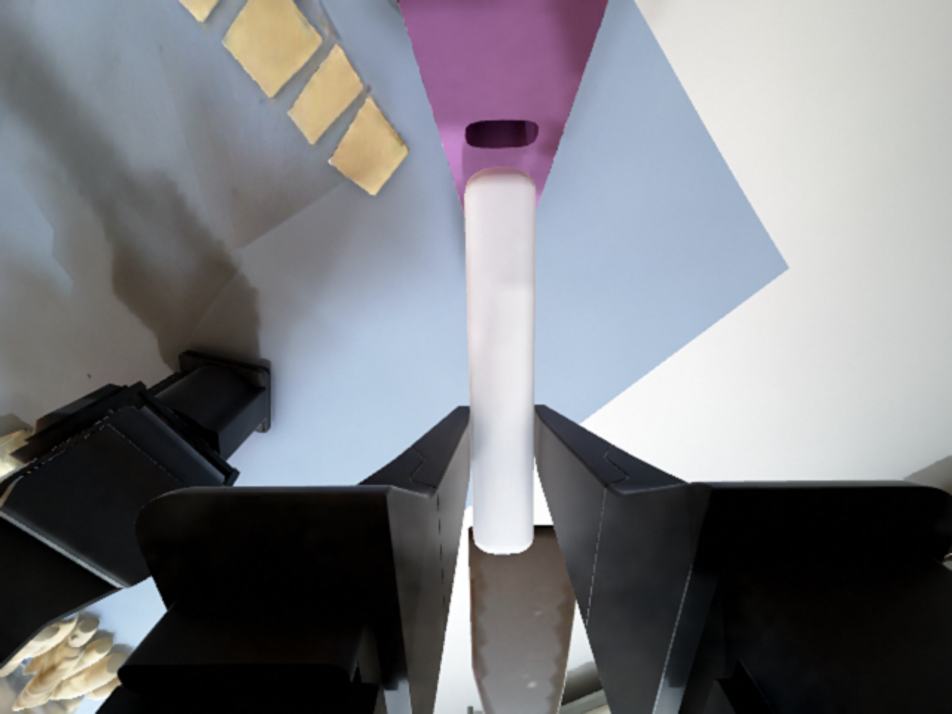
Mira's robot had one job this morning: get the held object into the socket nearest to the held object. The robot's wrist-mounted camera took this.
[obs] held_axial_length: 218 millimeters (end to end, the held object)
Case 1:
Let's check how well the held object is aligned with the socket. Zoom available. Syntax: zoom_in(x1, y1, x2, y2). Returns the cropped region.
zoom_in(240, 30, 670, 460)
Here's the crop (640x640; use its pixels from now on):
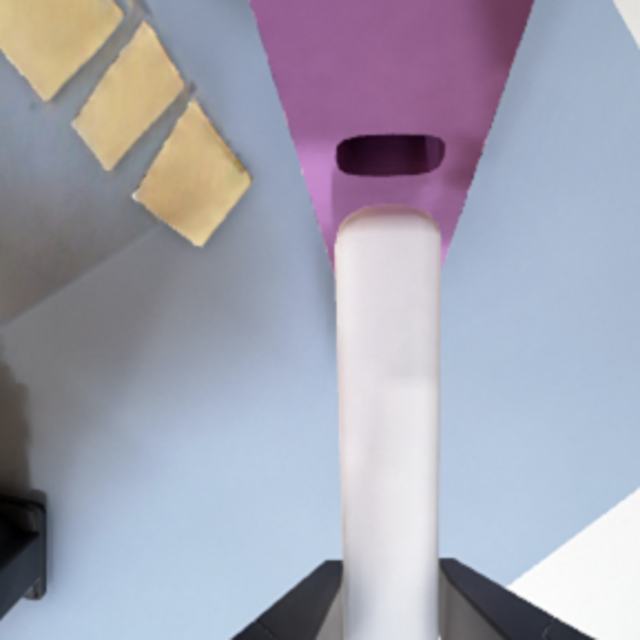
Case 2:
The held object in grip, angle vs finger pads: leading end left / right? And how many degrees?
0 degrees
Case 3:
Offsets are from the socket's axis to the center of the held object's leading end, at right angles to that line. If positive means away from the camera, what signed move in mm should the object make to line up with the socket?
+3.8 mm
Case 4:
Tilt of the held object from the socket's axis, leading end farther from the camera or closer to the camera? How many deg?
3 degrees closer
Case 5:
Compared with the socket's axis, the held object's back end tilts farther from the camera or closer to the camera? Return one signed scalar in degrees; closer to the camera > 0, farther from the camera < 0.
-3
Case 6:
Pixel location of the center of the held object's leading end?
[387, 207]
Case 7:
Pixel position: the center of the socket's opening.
[389, 156]
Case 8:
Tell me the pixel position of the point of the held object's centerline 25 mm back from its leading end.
[388, 344]
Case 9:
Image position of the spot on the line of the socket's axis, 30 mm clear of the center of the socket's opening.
[390, 316]
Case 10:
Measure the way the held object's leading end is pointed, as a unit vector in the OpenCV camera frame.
[-0.02, -0.99, -0.16]
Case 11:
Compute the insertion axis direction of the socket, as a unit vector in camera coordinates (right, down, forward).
[-0.01, -0.99, -0.10]
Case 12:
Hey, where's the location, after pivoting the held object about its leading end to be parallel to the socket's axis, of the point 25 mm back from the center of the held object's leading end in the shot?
[388, 343]
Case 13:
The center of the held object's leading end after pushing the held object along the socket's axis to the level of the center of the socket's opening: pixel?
[386, 145]
